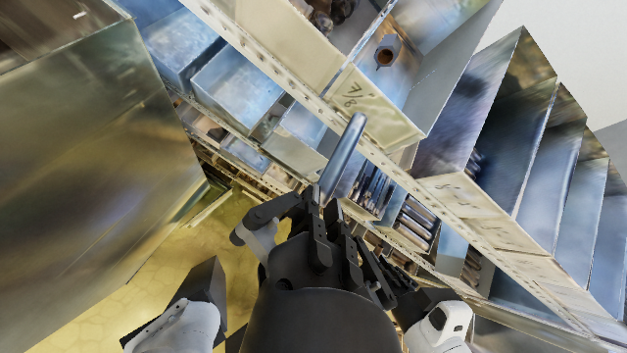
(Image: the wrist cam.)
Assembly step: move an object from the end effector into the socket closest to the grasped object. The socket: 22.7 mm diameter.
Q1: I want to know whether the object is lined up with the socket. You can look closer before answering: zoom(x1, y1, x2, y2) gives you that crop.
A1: zoom(300, 10, 470, 180)
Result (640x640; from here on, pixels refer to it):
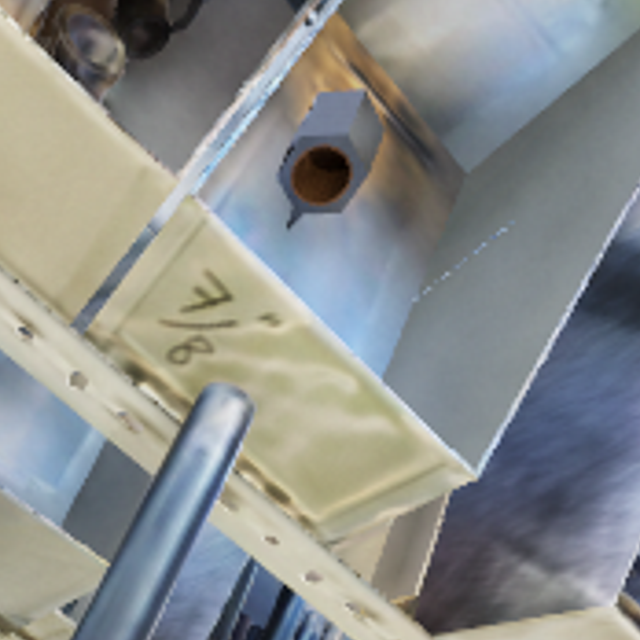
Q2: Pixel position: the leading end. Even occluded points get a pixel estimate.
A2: x=228, y=402
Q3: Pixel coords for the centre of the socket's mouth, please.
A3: x=321, y=176
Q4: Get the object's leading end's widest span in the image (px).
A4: 59 px
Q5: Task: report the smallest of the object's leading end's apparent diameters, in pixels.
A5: 36 px
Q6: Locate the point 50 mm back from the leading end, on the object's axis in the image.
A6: x=168, y=522
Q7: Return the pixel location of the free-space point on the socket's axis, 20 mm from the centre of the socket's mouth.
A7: x=309, y=205
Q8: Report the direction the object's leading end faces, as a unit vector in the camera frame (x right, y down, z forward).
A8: [0.45, -0.86, 0.23]
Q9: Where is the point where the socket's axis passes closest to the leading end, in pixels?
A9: x=224, y=413
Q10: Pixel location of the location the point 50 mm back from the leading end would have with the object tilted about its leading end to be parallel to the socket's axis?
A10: x=182, y=515
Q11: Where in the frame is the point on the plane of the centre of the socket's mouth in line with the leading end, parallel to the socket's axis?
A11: x=325, y=163
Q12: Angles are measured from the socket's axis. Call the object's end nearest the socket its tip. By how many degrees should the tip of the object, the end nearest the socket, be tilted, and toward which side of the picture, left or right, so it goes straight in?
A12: 4° to the left
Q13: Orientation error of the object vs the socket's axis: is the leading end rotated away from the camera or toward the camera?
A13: Toward
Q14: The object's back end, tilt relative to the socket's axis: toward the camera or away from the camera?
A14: Away
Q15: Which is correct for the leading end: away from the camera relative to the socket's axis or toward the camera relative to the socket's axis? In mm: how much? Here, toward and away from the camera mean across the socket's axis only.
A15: Toward, 5.6 mm
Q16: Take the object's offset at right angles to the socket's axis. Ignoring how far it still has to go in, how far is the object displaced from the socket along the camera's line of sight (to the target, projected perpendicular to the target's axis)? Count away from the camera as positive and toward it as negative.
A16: -5.6 mm
